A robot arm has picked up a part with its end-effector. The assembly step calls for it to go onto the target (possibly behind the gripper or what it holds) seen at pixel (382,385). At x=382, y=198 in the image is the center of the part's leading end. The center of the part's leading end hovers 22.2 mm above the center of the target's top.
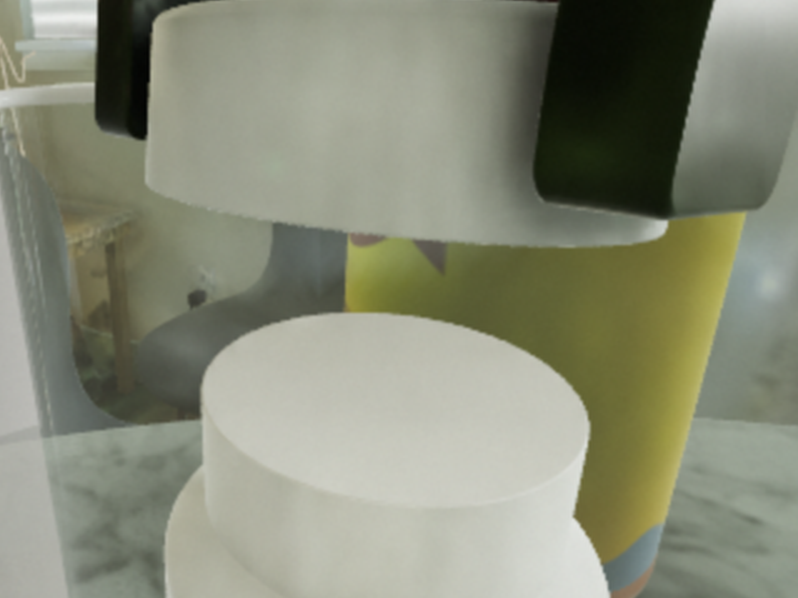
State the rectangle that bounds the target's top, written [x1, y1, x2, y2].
[201, 312, 590, 505]
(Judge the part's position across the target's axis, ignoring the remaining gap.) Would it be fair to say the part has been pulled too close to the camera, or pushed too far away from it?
pulled
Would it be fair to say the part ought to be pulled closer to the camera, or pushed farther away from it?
pushed
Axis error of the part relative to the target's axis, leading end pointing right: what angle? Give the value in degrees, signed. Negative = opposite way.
-4
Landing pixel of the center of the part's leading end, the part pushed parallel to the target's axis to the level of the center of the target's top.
x=370, y=392
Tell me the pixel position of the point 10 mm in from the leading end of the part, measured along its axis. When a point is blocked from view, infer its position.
x=396, y=93
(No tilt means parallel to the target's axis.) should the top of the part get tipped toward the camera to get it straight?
yes
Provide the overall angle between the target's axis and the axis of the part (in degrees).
9°
